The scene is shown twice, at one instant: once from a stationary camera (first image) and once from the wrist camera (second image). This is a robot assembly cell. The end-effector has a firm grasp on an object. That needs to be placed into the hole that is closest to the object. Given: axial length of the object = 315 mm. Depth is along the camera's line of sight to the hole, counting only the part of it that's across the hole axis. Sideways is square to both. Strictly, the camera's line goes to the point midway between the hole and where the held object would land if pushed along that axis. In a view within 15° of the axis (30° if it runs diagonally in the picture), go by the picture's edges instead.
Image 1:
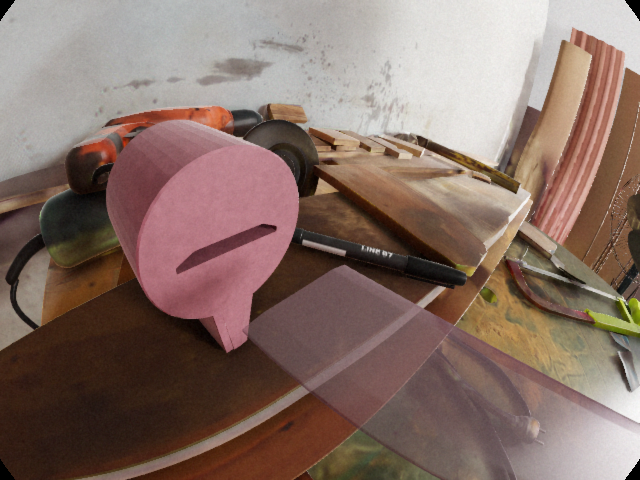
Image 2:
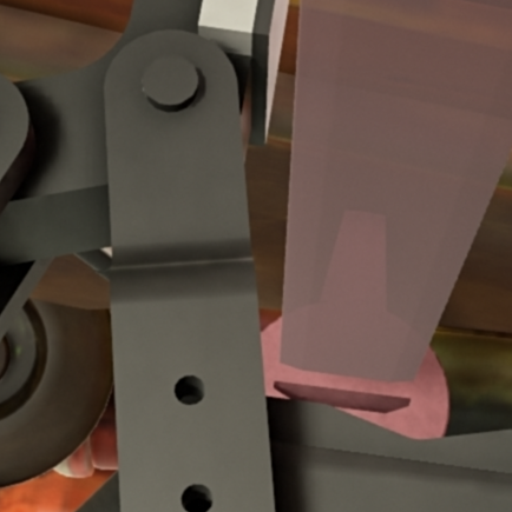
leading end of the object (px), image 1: (301, 291)
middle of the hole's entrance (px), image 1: (230, 243)
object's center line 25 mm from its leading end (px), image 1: (390, 350)
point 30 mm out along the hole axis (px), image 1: (300, 301)
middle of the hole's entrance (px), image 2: (341, 398)
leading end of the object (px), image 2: (346, 372)
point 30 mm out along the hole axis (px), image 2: (347, 359)
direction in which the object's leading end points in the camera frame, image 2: [-0.01, 0.24, 0.97]
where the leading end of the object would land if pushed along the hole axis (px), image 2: (340, 410)
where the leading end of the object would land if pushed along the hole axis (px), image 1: (230, 234)
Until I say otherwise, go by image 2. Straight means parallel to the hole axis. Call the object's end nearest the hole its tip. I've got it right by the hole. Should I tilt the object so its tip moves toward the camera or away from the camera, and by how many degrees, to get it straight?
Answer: Tip toward the camera, 5.3°
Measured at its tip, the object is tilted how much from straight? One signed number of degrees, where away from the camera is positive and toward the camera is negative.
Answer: +5.3°
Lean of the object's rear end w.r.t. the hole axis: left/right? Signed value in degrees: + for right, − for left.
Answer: 1.2
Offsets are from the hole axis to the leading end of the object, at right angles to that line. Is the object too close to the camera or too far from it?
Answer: Too close
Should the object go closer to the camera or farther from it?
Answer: Farther
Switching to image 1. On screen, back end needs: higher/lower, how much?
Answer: Lower, 2.5°
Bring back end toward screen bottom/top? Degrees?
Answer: Toward screen bottom, 2.5°
